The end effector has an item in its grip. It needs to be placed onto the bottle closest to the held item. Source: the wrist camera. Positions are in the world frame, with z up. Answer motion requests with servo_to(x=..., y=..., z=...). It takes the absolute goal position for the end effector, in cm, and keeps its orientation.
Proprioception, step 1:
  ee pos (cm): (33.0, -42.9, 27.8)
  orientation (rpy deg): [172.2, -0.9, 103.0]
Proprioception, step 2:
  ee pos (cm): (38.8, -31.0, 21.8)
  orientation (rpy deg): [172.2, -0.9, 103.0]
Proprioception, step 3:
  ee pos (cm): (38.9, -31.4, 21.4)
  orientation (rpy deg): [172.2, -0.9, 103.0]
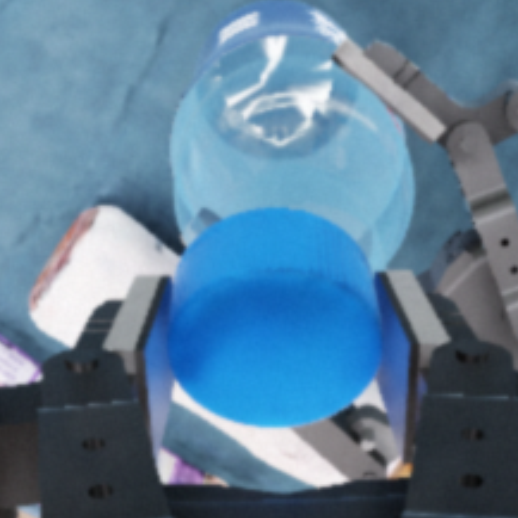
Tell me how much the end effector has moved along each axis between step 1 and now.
(5.9, 11.5, -6.4)

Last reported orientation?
[172.2, -0.9, 103.0]

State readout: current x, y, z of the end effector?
(38.9, -31.4, 21.4)

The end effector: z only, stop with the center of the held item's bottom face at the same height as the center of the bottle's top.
servo_to(x=38.9, y=-31.4, z=20.8)
